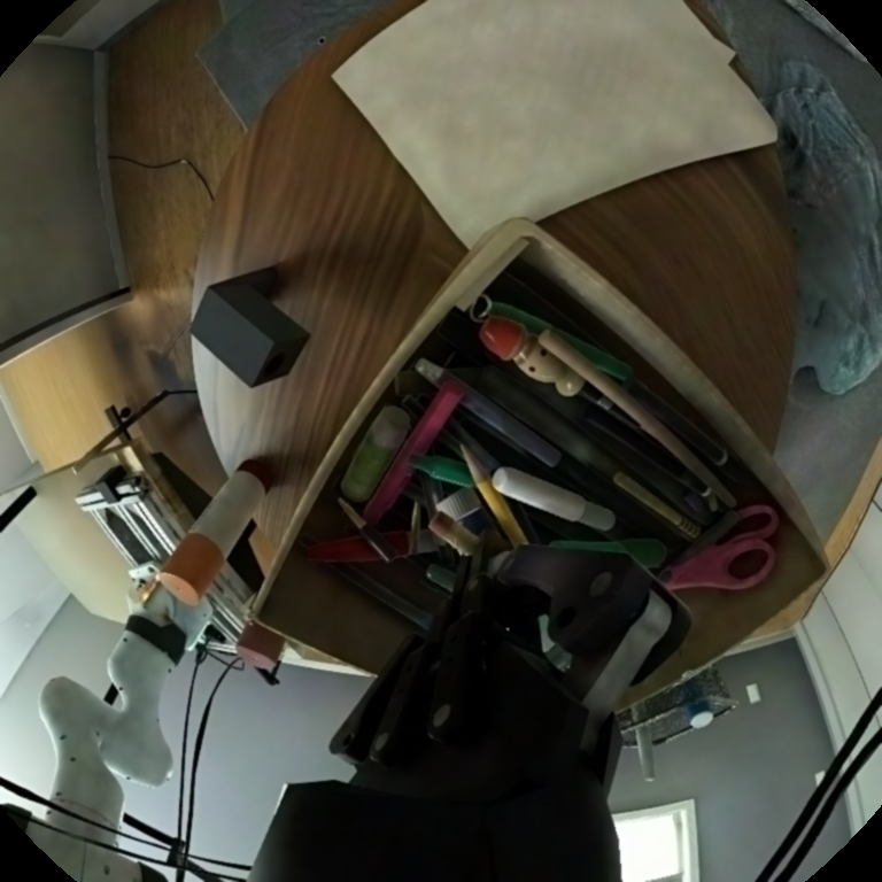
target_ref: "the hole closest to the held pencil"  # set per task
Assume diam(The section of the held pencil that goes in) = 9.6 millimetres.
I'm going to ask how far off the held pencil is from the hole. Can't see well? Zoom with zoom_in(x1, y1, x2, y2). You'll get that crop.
zoom_in(190, 330, 490, 630)
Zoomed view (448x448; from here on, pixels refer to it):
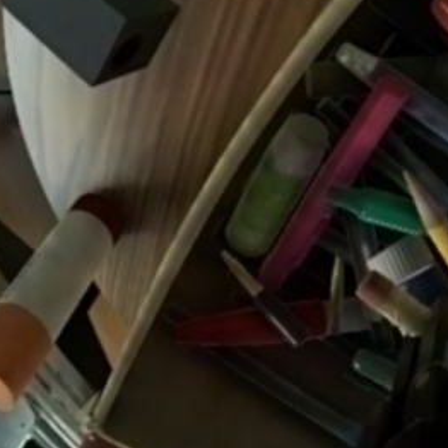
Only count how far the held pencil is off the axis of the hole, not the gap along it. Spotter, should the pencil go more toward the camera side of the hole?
Yes
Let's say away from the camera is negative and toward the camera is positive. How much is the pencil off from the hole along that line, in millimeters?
-13.9 mm
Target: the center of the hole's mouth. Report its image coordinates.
[126, 52]
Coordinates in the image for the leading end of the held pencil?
[364, 281]
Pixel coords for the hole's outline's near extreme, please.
[120, 47]
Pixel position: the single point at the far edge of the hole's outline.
[131, 57]
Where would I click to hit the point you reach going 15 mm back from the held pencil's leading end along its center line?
[405, 312]
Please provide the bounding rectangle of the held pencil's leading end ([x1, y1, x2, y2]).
[354, 268, 374, 294]
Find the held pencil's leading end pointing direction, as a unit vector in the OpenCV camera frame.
[-0.78, -0.62, -0.09]
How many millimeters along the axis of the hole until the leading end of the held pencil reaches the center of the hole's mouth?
89.3 mm
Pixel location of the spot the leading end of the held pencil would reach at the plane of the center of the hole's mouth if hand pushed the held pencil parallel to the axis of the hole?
[122, 84]
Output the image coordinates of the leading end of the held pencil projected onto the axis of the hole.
[388, 265]
